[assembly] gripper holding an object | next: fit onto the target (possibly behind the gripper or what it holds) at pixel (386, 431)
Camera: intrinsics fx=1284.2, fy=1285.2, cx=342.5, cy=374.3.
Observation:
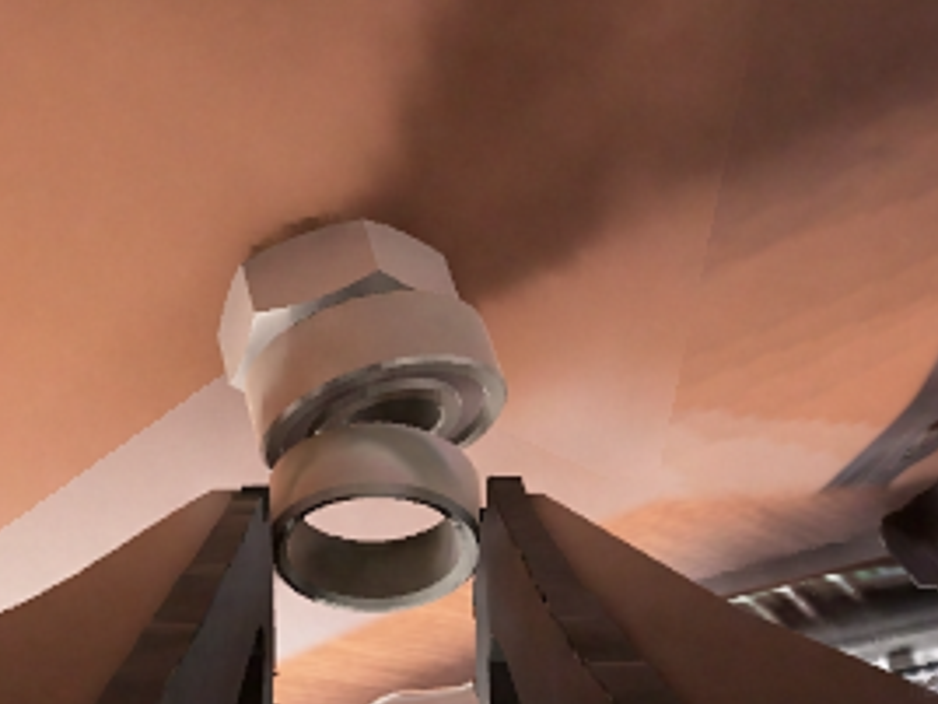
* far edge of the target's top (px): (399, 483)
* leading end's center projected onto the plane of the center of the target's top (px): (361, 443)

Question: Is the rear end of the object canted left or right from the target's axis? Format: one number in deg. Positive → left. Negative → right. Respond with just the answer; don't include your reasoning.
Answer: 11

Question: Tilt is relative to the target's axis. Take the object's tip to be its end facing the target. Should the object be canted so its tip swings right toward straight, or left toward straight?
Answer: Left

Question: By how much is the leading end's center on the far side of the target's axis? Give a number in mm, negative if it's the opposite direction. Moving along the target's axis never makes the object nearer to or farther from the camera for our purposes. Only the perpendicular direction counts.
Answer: 1

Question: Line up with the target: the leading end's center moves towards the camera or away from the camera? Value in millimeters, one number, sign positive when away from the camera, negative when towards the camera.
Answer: -1
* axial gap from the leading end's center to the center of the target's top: 4 mm
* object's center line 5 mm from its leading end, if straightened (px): (388, 541)
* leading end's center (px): (373, 486)

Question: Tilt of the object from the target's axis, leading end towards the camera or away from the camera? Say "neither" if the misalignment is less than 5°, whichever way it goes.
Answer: away
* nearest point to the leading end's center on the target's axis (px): (399, 475)
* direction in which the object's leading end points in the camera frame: [0.00, -0.73, 0.68]

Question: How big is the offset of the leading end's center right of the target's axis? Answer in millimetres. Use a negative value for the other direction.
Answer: -2
